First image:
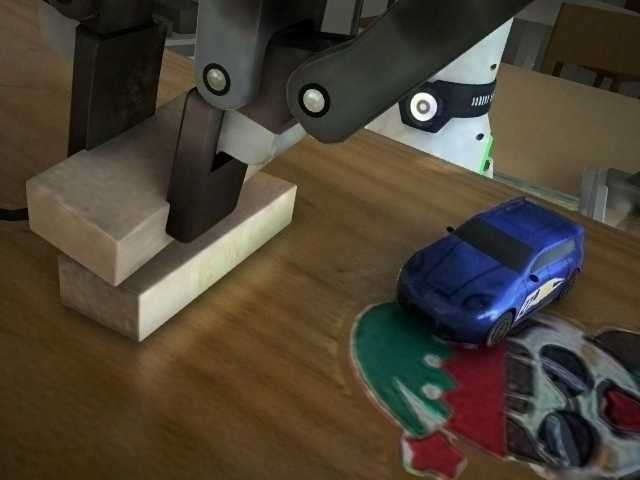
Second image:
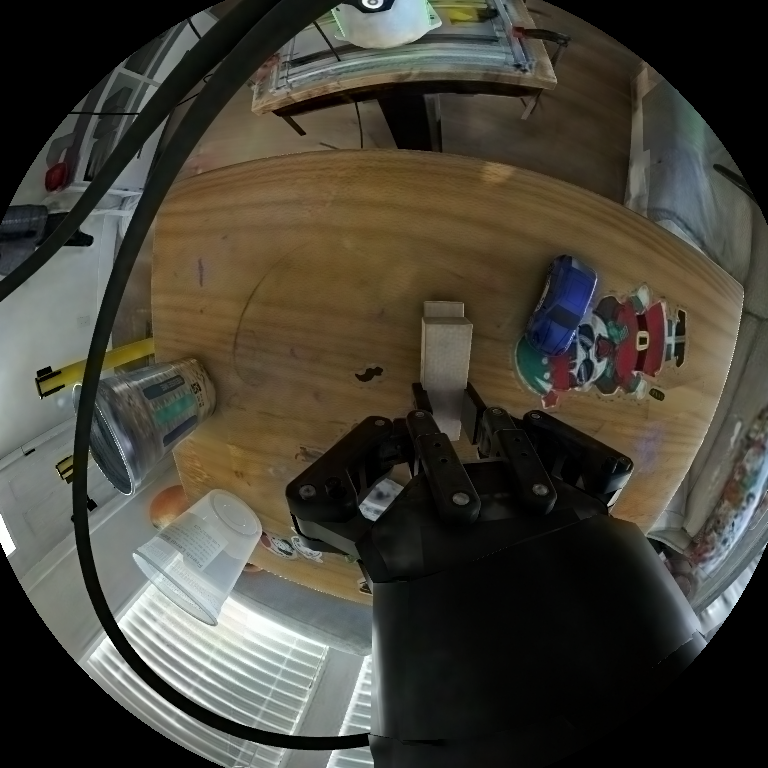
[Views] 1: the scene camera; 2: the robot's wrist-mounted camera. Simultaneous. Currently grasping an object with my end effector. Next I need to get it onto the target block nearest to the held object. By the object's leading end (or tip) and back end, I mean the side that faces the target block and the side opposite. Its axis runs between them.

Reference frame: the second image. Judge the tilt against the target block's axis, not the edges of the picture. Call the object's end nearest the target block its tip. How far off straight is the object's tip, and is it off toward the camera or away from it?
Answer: 10°, toward the camera
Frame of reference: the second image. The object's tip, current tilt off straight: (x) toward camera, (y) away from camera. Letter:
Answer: x
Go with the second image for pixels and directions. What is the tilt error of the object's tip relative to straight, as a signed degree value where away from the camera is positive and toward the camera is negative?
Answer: -10°
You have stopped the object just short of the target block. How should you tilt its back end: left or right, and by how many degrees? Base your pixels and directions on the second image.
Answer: Left, 11°
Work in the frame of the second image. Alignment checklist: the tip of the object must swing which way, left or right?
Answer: right
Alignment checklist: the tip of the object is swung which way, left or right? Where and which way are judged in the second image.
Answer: left
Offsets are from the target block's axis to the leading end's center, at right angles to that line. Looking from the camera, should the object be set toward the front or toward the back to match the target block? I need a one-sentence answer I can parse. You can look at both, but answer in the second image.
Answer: It should be set toward the front.
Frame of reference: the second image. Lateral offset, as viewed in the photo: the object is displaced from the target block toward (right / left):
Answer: Left
